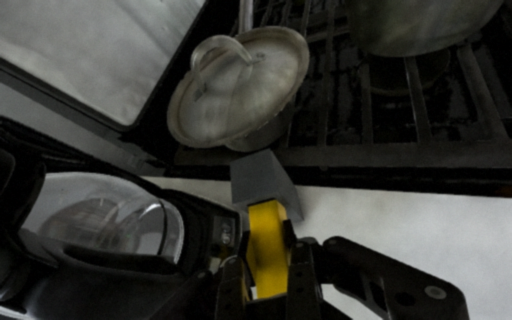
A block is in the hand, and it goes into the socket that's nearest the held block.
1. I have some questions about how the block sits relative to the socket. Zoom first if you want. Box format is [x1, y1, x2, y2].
[170, 130, 340, 300]
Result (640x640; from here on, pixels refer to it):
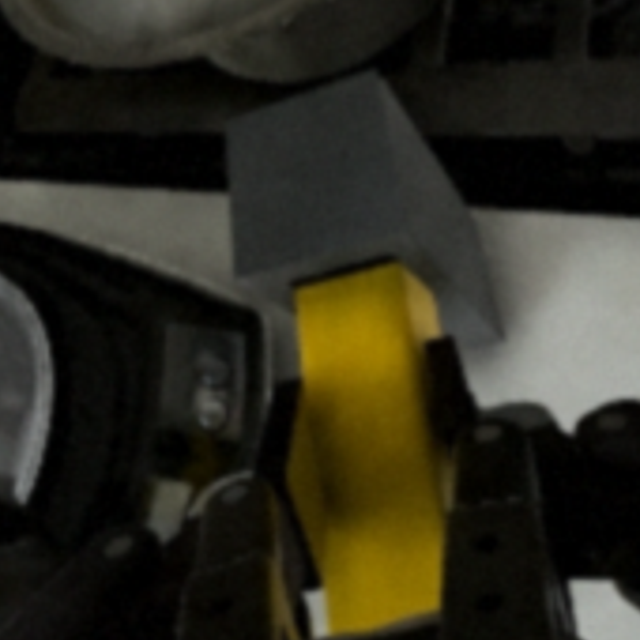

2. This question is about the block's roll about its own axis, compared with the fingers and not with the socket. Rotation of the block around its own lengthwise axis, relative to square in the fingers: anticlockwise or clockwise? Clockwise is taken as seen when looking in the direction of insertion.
Anticlockwise

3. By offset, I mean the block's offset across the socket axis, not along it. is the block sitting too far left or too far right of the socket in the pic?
too far right

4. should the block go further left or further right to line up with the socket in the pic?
further left

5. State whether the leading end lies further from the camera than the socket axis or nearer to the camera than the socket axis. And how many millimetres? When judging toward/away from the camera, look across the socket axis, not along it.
Unclear from this view: somewhere between 6 mm nearer and 6 mm further. A closer look or another angle would help.

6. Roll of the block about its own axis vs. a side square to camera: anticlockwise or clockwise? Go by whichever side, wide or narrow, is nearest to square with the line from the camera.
Anticlockwise

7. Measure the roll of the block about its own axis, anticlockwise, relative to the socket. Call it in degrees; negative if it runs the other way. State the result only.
0.1
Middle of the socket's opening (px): x=358, y=285
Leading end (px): x=365, y=290
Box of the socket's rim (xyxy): [285, 252, 426, 312]
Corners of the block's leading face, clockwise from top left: x=293, y=288, x=399, y=259, x=432, y=292, x=337, y=317
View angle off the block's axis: 70.4 degrees
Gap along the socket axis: 2 mm
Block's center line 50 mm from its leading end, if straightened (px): x=401, y=522
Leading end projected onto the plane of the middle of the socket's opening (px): x=364, y=281
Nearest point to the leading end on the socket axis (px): x=360, y=294
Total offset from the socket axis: 2 mm
